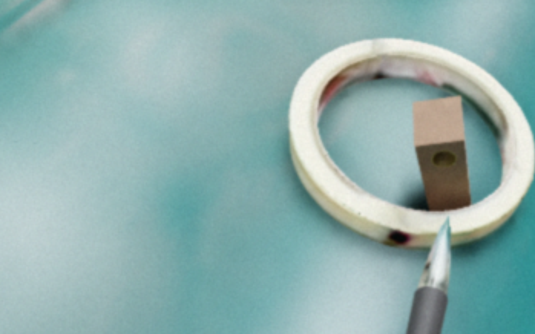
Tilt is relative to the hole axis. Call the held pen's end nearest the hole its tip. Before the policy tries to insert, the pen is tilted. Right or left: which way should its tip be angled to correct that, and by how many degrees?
Left, 13 degrees
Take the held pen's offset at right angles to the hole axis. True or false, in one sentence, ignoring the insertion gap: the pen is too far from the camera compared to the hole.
False, it is not too far from the camera.
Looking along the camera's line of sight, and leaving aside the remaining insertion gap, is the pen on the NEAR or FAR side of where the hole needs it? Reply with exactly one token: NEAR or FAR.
NEAR
